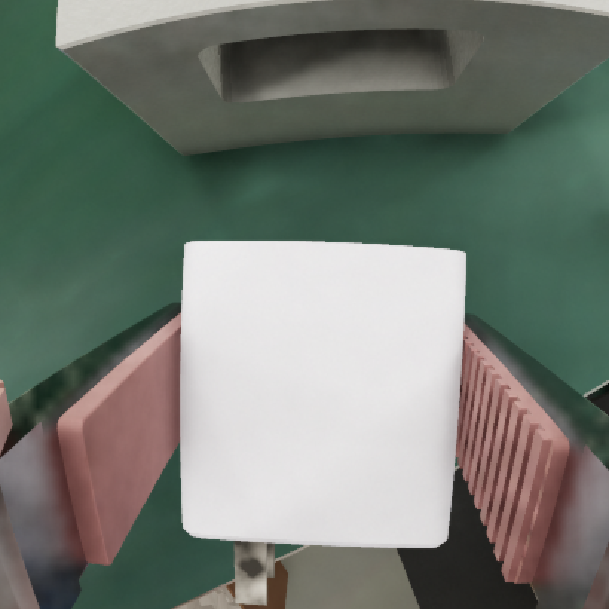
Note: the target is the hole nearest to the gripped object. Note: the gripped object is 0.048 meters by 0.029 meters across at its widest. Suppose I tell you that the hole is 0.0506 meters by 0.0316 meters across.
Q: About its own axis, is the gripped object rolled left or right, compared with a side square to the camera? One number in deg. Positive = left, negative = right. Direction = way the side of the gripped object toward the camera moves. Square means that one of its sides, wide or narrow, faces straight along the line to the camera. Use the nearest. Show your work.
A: Across its leading end, its midline runs from (200, 254) to (453, 263)
Square to the camera, that would run from (200, 253) to (452, 263)
So it's rolled about 2° left
Final answer: 2
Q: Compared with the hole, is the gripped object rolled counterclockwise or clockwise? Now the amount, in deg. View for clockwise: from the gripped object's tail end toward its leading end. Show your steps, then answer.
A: Across its leading end, its midline runs from (200, 254) to (453, 263)
Matched to the hole, that would run from (200, 253) to (452, 263)
So it's rolled about 1° counterclockwise
Final answer: 1 degree counterclockwise
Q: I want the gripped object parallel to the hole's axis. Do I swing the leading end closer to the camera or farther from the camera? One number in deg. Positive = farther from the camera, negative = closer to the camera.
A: -6
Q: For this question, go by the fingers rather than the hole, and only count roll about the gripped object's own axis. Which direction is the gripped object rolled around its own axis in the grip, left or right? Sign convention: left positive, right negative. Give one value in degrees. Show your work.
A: Across its leading end, its midline runs from (200, 254) to (453, 263)
Square in the fingers, that would run from (200, 253) to (452, 263)
So it's rolled about 1° left
Final answer: 1
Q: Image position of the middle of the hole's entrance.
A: (340, 66)
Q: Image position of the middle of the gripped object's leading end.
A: (326, 255)
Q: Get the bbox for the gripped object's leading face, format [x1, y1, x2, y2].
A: [179, 241, 471, 272]
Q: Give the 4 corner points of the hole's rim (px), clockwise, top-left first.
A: (193, 48), (490, 31), (450, 89), (225, 105)
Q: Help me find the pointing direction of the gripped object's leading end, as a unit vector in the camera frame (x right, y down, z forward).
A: [0.04, -0.99, -0.15]
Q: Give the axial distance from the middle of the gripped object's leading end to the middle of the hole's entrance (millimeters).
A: 38.3
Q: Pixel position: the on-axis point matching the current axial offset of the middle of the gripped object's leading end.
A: (359, 253)
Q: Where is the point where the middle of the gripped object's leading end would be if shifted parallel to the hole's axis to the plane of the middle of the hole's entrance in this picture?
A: (308, 67)
